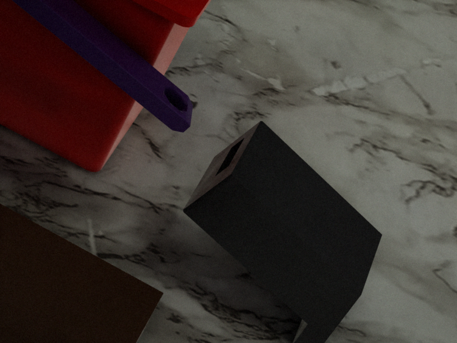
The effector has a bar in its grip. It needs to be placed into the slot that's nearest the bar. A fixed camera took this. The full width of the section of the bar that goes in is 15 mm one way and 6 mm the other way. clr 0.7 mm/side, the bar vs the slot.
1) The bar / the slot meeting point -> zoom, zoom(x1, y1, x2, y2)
zoom(40, 0, 300, 260)
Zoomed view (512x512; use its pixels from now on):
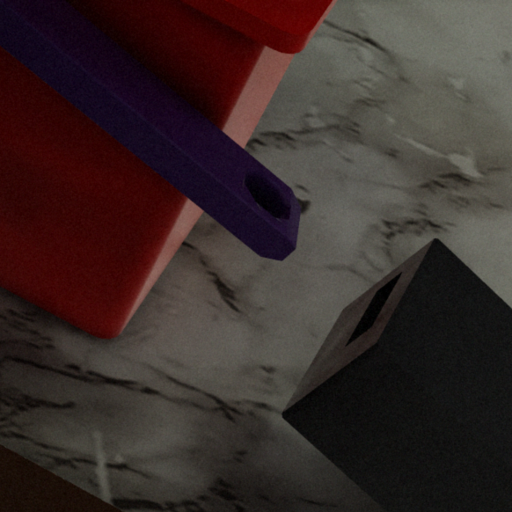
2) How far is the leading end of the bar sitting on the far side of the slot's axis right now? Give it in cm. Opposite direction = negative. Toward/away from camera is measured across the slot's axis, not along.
-0.44
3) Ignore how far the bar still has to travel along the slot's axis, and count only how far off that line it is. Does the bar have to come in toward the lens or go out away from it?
out
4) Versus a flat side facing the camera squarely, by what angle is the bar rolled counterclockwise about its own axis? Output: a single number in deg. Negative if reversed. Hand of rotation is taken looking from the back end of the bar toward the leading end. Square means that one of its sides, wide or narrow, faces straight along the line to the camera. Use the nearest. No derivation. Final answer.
-26
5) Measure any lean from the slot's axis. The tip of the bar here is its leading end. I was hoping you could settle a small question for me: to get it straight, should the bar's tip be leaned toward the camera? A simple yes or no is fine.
Yes
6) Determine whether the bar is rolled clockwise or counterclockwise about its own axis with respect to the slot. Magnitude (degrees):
15° counterclockwise
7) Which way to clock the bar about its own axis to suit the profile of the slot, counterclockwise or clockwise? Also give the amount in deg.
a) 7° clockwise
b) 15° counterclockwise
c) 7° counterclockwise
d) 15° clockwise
d
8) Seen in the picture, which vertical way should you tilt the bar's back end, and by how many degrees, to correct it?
Up, 3°
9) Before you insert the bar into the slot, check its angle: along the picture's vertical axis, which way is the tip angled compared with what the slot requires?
Up
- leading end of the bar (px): (292, 235)
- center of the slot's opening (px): (374, 308)
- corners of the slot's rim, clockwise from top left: (376, 291), (403, 270), (371, 327), (344, 347)
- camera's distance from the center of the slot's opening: 33.8 cm
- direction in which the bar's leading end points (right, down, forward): [0.72, 0.59, 0.36]
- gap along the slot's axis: 1.92 cm
